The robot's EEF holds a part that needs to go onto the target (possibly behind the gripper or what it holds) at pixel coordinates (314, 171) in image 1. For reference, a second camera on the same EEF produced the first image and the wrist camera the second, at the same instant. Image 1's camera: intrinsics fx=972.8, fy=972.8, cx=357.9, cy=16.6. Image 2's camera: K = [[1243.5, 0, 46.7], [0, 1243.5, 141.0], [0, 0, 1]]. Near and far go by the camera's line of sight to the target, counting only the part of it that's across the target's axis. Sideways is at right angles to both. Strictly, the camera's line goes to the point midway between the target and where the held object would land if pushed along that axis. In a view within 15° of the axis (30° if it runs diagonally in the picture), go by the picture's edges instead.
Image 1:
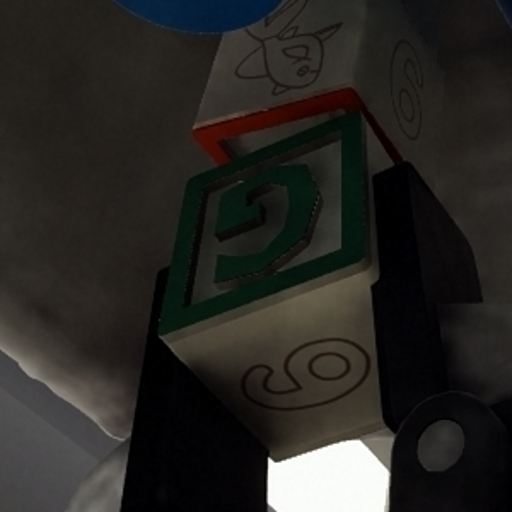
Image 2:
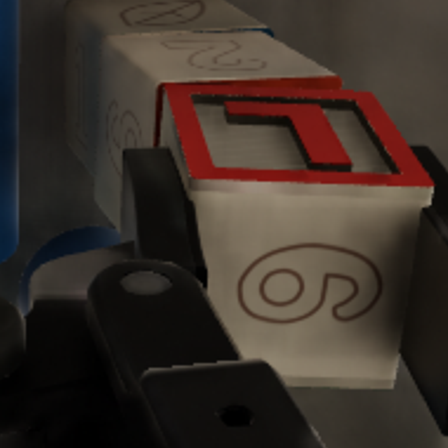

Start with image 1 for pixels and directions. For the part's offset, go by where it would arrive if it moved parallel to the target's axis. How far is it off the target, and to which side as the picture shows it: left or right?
1.8 mm to the right

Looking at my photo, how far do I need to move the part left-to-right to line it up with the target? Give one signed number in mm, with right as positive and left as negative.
-1.8 mm

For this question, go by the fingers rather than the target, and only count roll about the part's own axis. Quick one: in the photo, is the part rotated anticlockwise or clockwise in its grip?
It's rotated clockwise in its grip.

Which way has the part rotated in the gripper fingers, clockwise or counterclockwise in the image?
Clockwise

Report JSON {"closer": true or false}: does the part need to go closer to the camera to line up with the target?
{"closer": true}

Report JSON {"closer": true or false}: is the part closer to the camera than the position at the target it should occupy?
{"closer": false}

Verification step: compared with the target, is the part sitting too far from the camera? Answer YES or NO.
YES

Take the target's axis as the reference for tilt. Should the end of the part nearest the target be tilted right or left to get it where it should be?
right

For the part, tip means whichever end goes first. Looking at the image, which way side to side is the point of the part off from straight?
Left

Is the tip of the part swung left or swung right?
It's swung left.

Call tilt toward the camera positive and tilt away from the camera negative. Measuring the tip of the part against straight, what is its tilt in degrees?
-12°
